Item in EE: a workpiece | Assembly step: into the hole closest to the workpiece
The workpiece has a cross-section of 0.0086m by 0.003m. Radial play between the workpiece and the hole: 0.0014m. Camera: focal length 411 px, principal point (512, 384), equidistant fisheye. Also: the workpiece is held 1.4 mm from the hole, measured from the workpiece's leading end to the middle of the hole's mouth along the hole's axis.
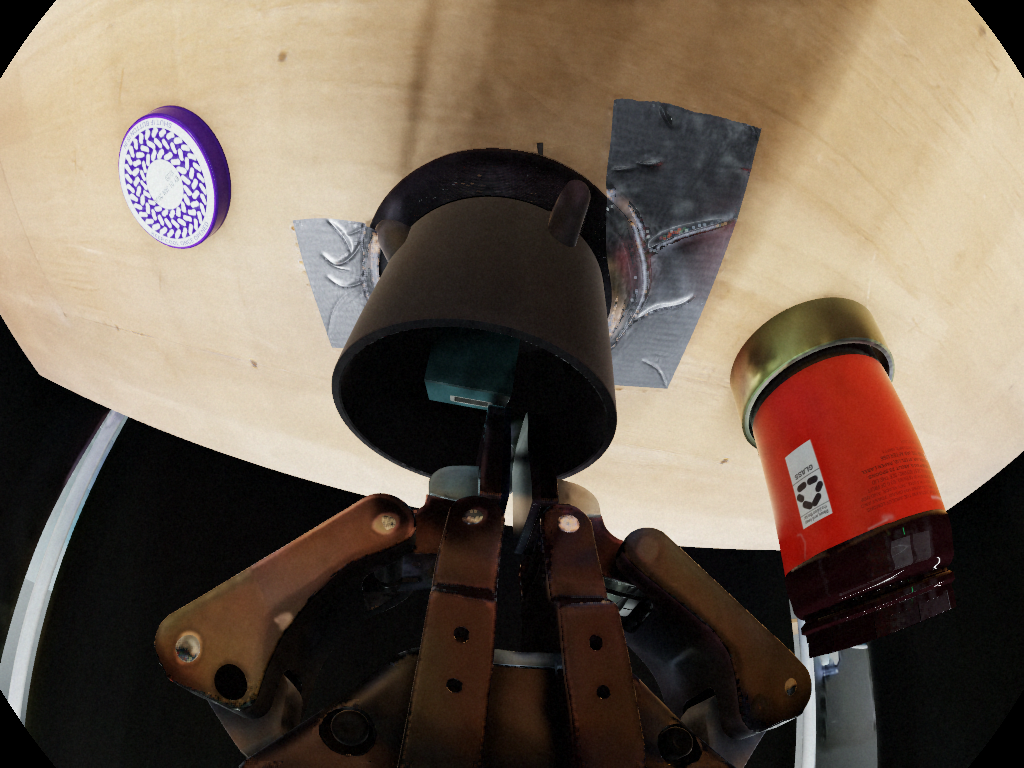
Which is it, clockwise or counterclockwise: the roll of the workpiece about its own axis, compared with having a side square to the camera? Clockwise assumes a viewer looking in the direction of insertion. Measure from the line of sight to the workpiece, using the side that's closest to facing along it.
clockwise
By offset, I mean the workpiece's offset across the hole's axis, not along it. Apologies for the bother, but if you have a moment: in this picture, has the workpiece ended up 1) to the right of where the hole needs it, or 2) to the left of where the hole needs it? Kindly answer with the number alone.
1
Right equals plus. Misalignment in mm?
14.0 mm
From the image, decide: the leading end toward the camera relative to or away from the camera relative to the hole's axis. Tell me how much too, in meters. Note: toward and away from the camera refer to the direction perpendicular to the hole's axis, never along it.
0.0006 m away
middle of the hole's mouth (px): (471, 401)
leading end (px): (511, 413)
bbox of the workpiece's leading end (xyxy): [500, 410, 523, 416]
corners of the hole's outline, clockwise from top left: (454, 396), (488, 402), (487, 406), (454, 401)
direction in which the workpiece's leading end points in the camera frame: [0.13, -0.94, 0.32]
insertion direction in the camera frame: [0.14, -0.94, 0.31]
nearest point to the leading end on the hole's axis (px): (470, 405)
